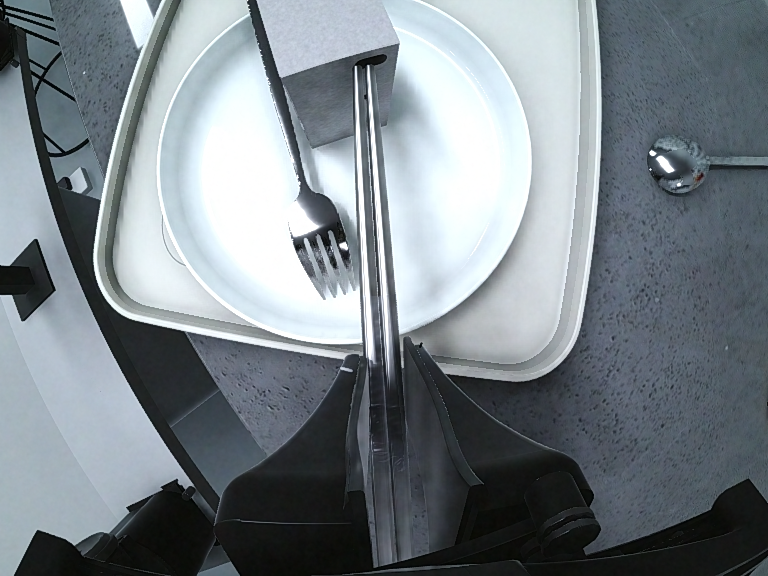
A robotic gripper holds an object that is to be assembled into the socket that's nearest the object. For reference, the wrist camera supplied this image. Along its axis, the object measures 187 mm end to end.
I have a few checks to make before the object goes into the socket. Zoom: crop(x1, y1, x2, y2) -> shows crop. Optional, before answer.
crop(310, 10, 440, 140)
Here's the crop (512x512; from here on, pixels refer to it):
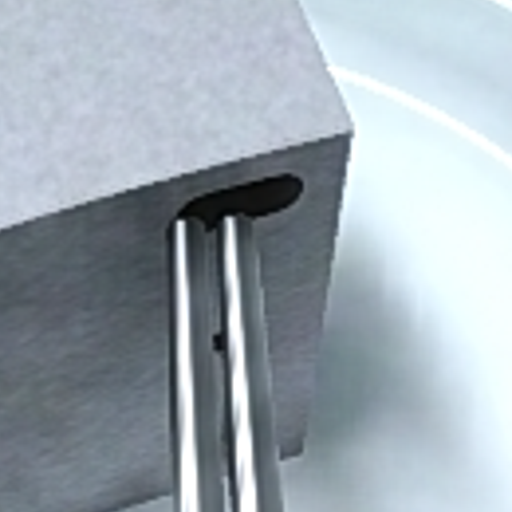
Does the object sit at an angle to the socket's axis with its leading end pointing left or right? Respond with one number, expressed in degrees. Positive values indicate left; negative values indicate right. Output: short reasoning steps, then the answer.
Leading end at (210, 220)
20 mm back along its center line: (223, 437)
If it were straight, that would be at (288, 425)
The difference has a component of 65.1 px left
At about 12.62 px/mm, that's 65.1 / 12.62 = 5.2 mm
Its tail end leans asin(5.2 / 20) = 15° that way, so its leading end points right
So: -15
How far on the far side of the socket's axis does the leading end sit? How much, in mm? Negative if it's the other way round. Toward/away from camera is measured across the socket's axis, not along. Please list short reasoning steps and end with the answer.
Leading end at (210, 220), socket at (239, 204)
Gap along the axis ≈ 1.7 mm
Pushed straight in, it lands at (204, 205)
Its miss has a component of 11.2 px to the near side
Scale that way ≈ 5.39 px/mm
Offset = 11.2 / 5.39 = 2.1 mm
So: -2.1
